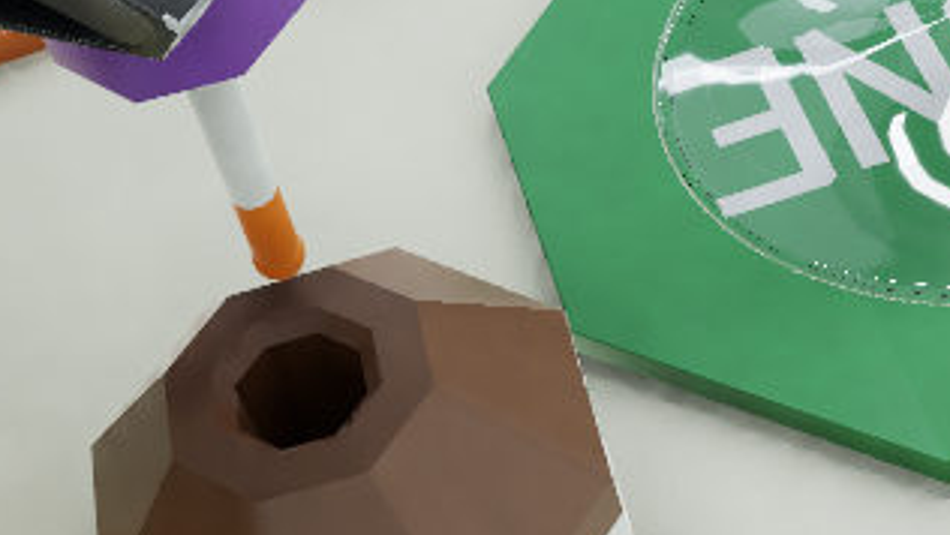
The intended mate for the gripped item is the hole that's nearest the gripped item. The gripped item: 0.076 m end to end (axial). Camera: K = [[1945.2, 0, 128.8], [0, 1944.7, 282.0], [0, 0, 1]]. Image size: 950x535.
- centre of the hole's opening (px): (294, 379)
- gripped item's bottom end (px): (284, 268)
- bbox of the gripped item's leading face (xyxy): [259, 246, 309, 289]
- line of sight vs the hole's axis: 41 degrees
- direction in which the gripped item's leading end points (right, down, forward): [0.27, 0.52, 0.81]
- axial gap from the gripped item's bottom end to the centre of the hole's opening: 2.1 mm
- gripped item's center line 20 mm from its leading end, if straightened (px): (207, 105)
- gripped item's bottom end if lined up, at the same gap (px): (286, 364)
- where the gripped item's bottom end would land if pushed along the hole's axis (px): (291, 283)
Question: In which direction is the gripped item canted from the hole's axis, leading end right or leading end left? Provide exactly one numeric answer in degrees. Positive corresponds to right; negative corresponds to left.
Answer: -2
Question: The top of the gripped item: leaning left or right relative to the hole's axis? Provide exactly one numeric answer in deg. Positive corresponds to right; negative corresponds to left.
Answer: 2
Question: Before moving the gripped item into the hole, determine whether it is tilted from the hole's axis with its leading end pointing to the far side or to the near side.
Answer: far side
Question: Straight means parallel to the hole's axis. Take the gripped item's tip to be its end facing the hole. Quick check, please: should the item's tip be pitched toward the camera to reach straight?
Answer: Yes
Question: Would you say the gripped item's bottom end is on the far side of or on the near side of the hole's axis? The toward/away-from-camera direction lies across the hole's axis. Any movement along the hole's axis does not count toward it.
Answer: far side
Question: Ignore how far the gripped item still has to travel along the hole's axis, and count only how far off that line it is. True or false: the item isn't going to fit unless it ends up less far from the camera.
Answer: True
